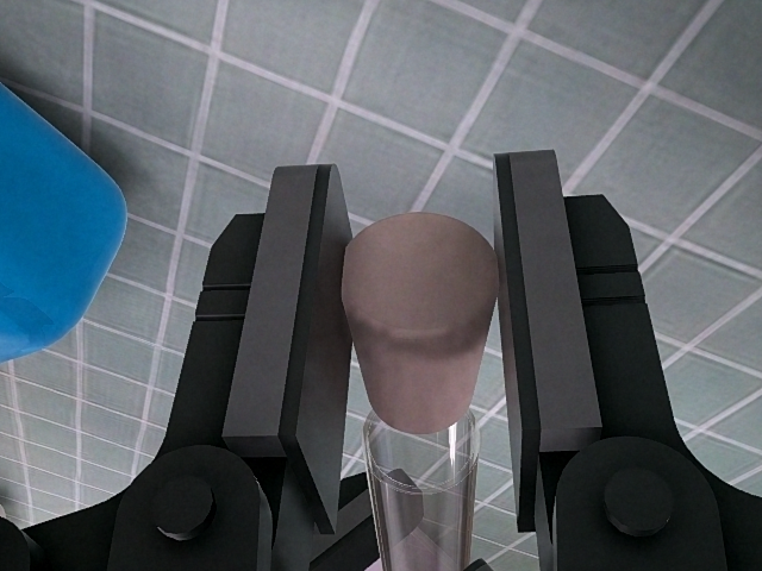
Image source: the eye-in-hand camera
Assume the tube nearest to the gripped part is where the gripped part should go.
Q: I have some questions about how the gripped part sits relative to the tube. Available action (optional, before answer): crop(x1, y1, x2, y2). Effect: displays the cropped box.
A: crop(300, 230, 620, 550)
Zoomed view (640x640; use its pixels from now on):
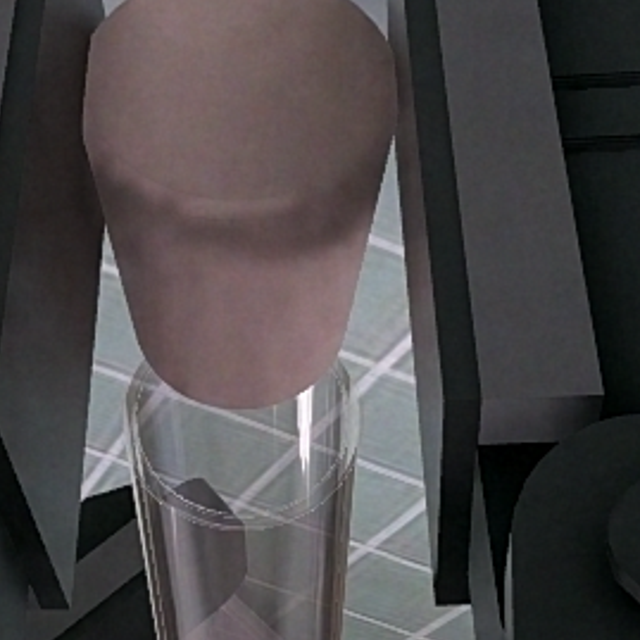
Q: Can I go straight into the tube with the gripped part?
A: Yes. It's lined up and straight, so guide it straight in.
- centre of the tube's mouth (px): [240, 411]
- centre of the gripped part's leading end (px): [239, 319]
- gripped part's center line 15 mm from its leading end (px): [238, 199]
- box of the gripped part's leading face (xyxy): [133, 232, 346, 414]
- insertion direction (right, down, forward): [0.06, 0.61, 0.79]
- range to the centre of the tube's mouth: 13.2 cm
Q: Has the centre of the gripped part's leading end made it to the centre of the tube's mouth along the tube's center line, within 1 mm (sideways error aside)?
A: no
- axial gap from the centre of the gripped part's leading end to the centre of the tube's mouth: 14 mm
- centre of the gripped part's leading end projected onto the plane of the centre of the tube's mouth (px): [243, 409]
